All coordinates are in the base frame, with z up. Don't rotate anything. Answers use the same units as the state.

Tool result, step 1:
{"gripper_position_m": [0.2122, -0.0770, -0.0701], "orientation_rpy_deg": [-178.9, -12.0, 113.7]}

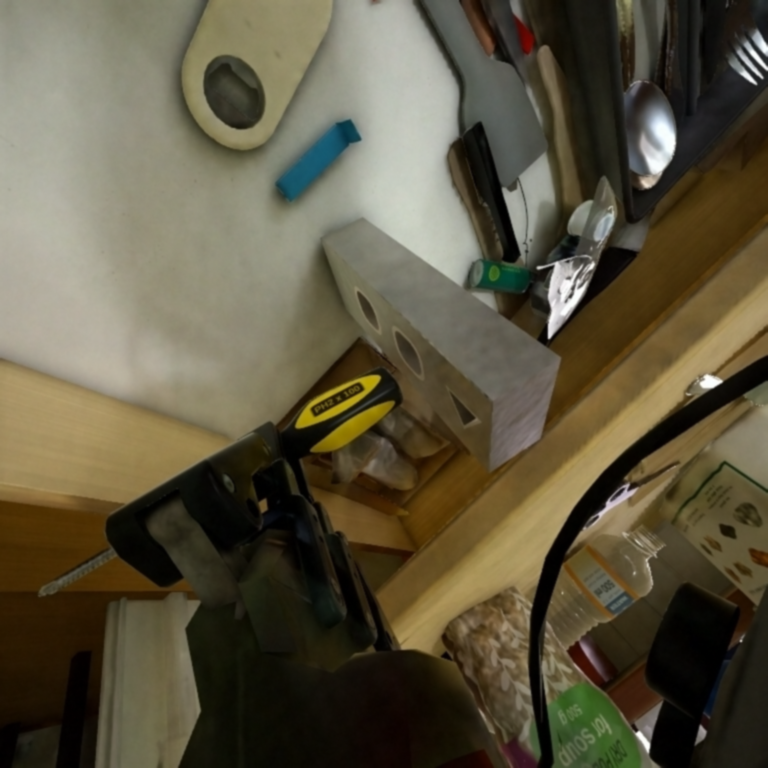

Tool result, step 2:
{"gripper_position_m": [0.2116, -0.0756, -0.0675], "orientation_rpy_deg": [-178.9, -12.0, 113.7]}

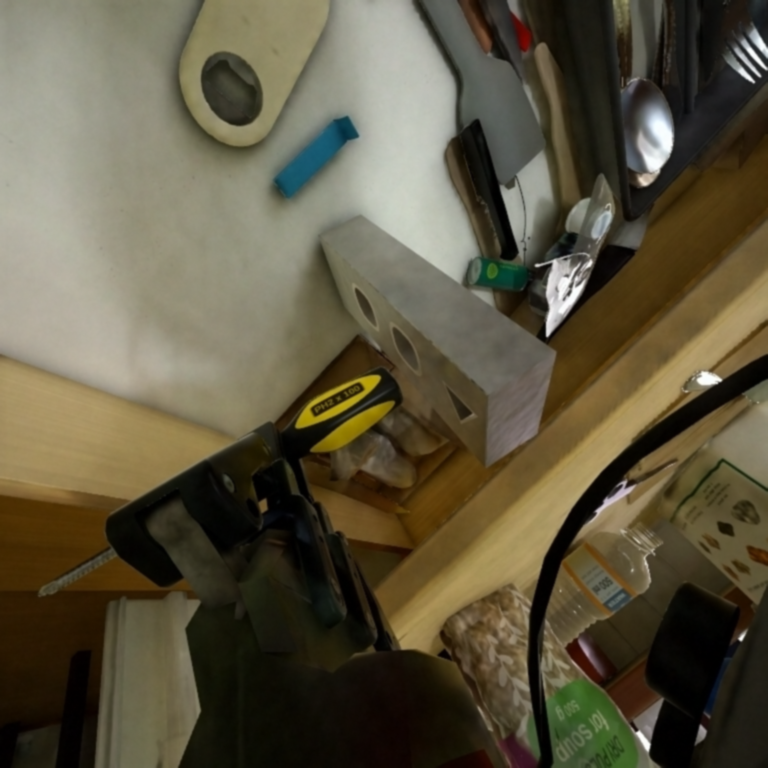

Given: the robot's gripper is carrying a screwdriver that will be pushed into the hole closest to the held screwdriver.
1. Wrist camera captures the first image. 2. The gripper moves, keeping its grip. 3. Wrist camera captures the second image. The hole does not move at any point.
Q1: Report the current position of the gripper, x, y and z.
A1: [0.2116, -0.0756, -0.0675]

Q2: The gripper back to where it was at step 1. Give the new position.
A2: [0.2122, -0.0770, -0.0701]
